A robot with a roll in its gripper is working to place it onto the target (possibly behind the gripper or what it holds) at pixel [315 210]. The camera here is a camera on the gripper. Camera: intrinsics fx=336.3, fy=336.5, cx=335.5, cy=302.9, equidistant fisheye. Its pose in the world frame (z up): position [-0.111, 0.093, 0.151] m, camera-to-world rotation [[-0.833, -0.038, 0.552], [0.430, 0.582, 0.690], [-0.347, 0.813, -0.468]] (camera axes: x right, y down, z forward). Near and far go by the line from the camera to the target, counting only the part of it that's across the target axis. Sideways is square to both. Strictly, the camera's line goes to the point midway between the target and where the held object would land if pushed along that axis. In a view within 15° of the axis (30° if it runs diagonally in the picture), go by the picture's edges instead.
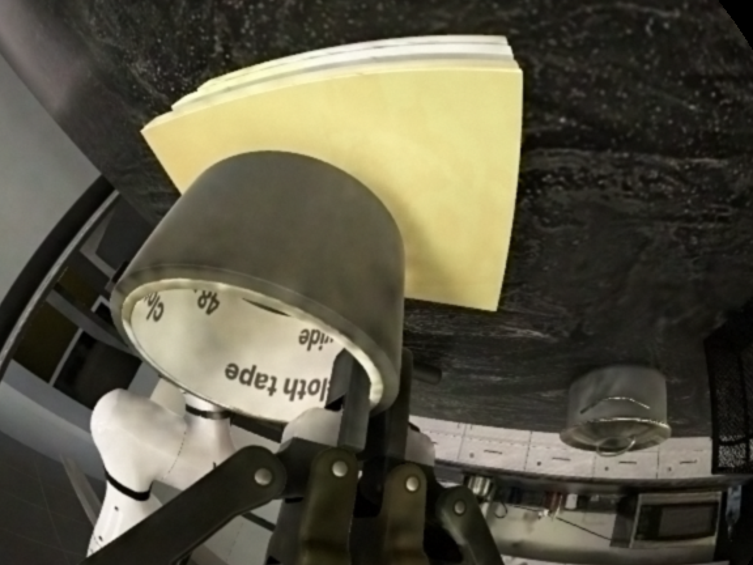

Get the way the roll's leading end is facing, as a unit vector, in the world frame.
[0.24, 0.05, -0.97]
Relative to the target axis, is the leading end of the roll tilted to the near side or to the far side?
Far side
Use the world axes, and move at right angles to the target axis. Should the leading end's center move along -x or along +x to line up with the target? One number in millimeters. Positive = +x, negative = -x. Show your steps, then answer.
Move right ≈ 1.0 mm, along [-0.63, 0.78, 0.00]
Move to the far side ≈ -0.5 mm, along [0.78, 0.63, 0.00]
x: 1.0 × -0.63 + -0.5 × 0.78 = -1.0 mm
Final answer: -1.0
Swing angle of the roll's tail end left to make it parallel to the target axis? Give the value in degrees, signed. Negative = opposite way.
7
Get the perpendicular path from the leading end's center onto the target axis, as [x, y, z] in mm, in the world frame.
[-1.0, 0.4, 0.0]
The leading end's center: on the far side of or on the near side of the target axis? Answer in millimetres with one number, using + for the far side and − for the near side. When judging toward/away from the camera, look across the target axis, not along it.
0.5
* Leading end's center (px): (285, 257)
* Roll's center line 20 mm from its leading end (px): (270, 298)
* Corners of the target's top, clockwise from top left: (137, 131), (524, 70), (497, 312), (237, 274)
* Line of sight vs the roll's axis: 47 degrees
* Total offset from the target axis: 1.1 mm
